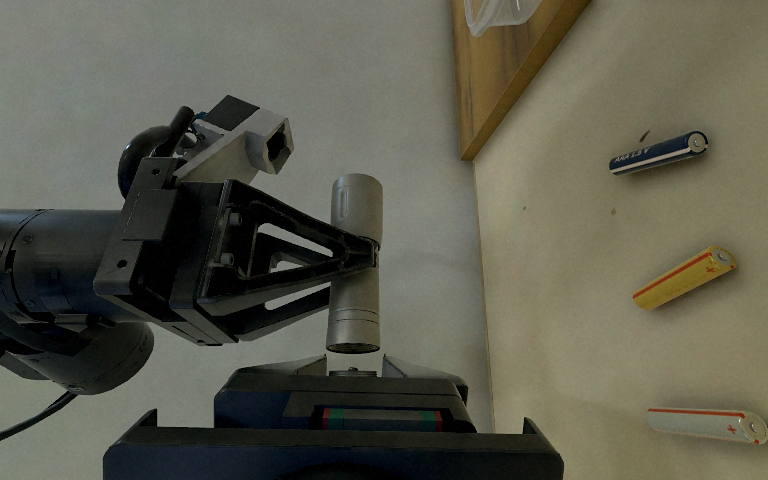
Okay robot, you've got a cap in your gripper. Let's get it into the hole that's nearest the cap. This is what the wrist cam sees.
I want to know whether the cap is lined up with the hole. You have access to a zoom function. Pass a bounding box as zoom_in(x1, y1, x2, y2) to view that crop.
zoom_in(300, 310, 400, 410)
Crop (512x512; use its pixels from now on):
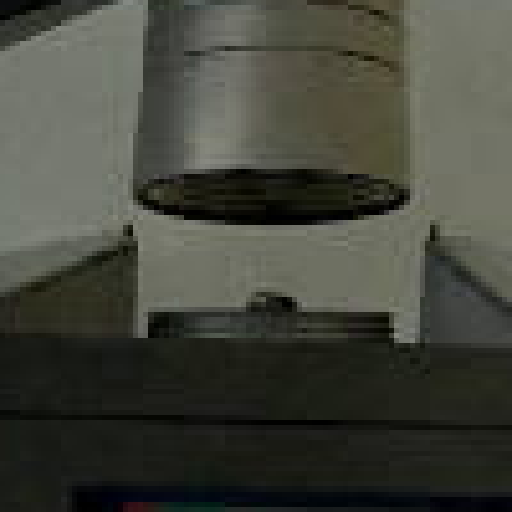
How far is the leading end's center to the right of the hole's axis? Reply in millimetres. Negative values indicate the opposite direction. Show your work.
Leading end at (273, 291), hole at (273, 199)
Gap along the axis ≈ 7.2 mm
Pushed straight in, it lands at (275, 214)
Its miss has a component of 2.6 px right
Scale that way ≈ 10.42 px/mm
Offset = 2.6 / 10.42 = 0.2 mm
So: 0.2
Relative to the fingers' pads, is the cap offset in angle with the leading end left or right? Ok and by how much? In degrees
Can't tell exactly from this view: probably between 9° left and 20° right. A closer look or another angle would help.
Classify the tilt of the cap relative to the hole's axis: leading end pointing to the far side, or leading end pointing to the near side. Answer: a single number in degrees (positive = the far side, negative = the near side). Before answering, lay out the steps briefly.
If it were straight, the cap would be seen about 81° from end-on
It's seen about 88° from end-on
Its rear end leans 88 - 81 = 7° to the far side, so its leading end points to the near side
So: -7
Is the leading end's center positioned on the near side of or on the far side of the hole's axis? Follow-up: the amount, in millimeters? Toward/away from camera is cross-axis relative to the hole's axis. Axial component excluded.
Can't tell exactly from this view: probably between 2.0 mm to the near side and 9.0 mm to the far side. I'd look again from closer, or from another side.
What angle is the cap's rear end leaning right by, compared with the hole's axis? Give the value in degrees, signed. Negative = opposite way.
-1
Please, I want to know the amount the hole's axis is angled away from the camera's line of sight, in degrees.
79
